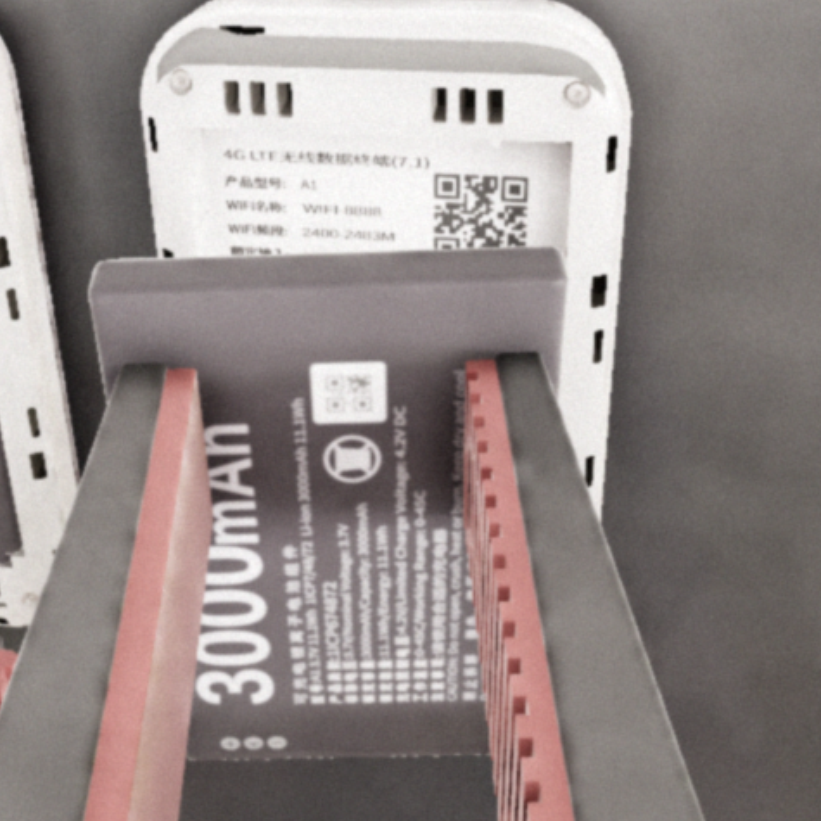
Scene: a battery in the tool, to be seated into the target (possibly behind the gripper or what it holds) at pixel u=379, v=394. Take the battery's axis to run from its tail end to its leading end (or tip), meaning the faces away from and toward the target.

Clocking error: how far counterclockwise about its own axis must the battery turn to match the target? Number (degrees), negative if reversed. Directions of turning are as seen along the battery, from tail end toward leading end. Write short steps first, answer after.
Across its leading end, its midline runs from x=136, y=521 to x=542, y=510
Matched to the target, that would run from x=137, y=522 to x=542, y=509
So it's rolled about 1° clockwise
Answer: 1
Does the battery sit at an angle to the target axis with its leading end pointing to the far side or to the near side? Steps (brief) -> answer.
Leading end at x=338, y=516
10 mm back along its center line: x=339, y=577
If it were straight, that would be at x=322, y=569
The difference has a component of 3.6 px to the far side
At about 6.61 px/mm, that's 3.6 / 6.61 = 0.5 mm
Its tail end leans asin(0.5 / 10) = 3° that way, so its leading end points to the near side
Answer: Near side
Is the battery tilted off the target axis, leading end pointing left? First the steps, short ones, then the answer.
Leading end at x=338, y=516
10 mm back along its center line: x=339, y=577
If it were straight, that would be at x=322, y=569
The difference has a component of 18.5 px right
At about 8.76 px/mm, that's 18.5 / 8.76 = 2.1 mm
Its tail end leans asin(2.1 / 10) = 12° that way, so its leading end points left
Answer: Yes
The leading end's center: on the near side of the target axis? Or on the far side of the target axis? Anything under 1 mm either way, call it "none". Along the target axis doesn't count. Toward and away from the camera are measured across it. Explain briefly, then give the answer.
Leading end at x=338, y=516, target at x=379, y=394
Gap along the axis ≈ 31.5 mm
Pushed straight in, it lands at x=381, y=377
Its miss has a component of 16.7 px to the near side
Scale that way ≈ 5.97 px/mm
Offset = 16.7 / 5.97 = 2.8 mm
Answer: Near side
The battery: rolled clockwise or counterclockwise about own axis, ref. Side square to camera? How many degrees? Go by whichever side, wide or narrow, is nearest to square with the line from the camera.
Counterclockwise, 1°
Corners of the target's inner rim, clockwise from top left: x=181, y=122, x=576, y=138, x=548, y=626, x=226, y=592
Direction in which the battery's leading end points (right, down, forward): [0.01, -0.61, 0.80]
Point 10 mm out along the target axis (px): x=367, y=434
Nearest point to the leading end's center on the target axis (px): x=336, y=534
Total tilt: 13°
